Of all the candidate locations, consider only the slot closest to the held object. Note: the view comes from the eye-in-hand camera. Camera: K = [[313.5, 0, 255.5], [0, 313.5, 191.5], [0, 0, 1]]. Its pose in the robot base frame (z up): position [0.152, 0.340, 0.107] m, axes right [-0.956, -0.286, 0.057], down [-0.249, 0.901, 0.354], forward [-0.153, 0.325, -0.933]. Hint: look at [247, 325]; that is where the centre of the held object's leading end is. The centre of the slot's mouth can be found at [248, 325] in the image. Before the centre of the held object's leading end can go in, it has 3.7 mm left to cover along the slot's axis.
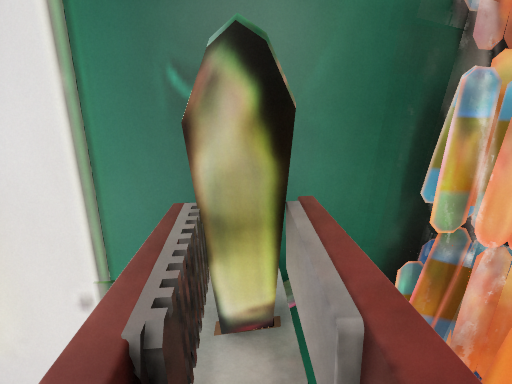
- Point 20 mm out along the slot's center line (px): [245, 279]
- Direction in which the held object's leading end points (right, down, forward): [0.01, 0.74, 0.67]
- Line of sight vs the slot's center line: 46°
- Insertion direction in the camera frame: [0.04, 0.93, 0.36]
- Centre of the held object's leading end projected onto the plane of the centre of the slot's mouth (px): [248, 333]
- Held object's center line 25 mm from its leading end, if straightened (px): [244, 264]
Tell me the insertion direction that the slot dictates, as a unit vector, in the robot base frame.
[-0.32, 0.95, 0.00]
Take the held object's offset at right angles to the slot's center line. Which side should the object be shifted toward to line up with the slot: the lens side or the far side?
the far side
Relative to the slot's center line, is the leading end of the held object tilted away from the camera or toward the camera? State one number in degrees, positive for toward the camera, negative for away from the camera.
-21
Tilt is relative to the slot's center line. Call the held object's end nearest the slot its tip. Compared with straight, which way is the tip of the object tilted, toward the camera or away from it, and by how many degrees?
Away from the camera, 21°
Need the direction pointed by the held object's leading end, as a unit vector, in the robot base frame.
[-0.30, 0.88, -0.36]
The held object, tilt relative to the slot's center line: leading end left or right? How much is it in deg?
0°
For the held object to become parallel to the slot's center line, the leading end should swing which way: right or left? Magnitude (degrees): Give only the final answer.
0°
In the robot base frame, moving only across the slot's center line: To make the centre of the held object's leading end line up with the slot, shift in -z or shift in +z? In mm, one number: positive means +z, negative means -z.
-3.9
